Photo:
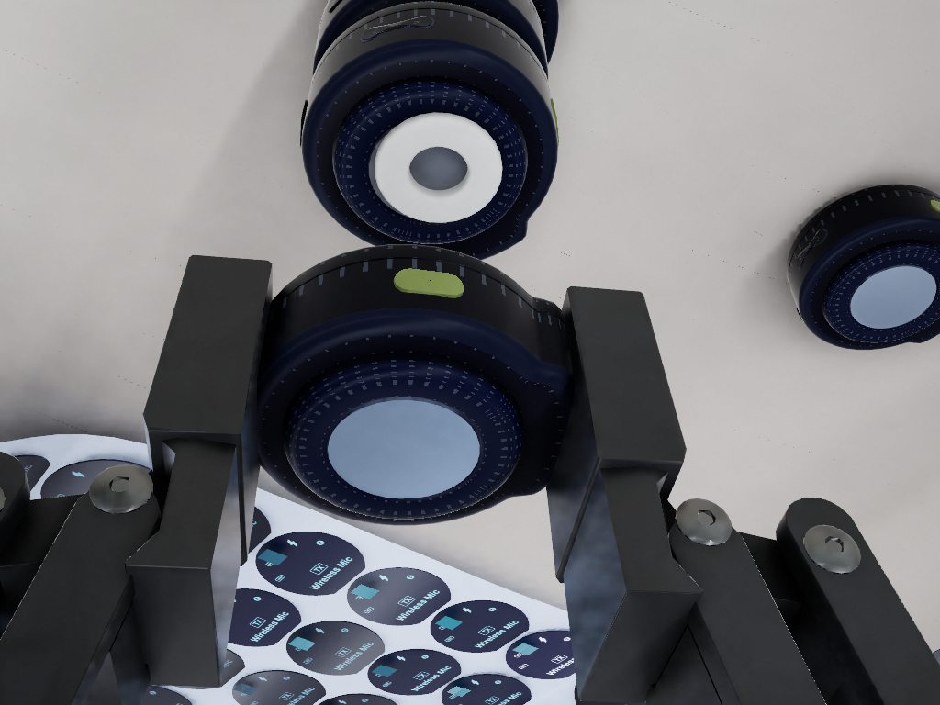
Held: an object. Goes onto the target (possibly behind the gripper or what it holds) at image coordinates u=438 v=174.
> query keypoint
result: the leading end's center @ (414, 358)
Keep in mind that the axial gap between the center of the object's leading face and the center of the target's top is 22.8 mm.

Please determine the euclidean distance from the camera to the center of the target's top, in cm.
11.6 cm
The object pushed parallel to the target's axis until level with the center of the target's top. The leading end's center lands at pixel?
(417, 217)
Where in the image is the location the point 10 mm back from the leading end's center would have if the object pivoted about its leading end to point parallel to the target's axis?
(412, 435)
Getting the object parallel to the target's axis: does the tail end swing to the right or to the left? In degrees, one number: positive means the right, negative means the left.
-0.9
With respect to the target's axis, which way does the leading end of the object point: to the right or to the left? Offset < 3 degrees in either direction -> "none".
none
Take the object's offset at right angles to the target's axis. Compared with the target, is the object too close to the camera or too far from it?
Too far
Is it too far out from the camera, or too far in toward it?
Too far out from the camera, 6.1 mm.
